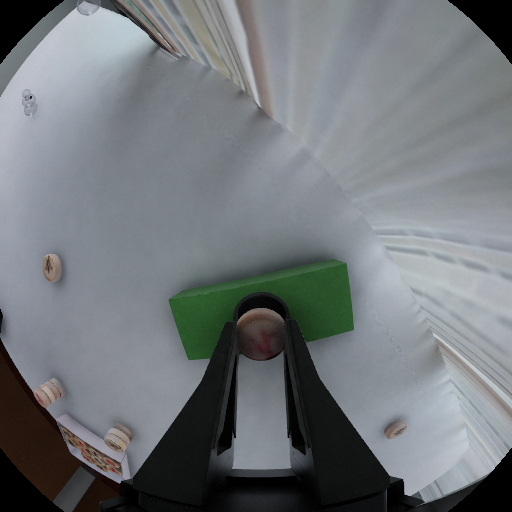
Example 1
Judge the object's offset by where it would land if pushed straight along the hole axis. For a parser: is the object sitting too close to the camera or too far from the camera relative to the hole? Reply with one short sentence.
It is too far from the camera.
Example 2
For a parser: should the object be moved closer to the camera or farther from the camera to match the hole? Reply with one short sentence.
It should be moved closer to the camera.
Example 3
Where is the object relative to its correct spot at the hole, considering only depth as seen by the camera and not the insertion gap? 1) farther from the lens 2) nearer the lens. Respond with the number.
1
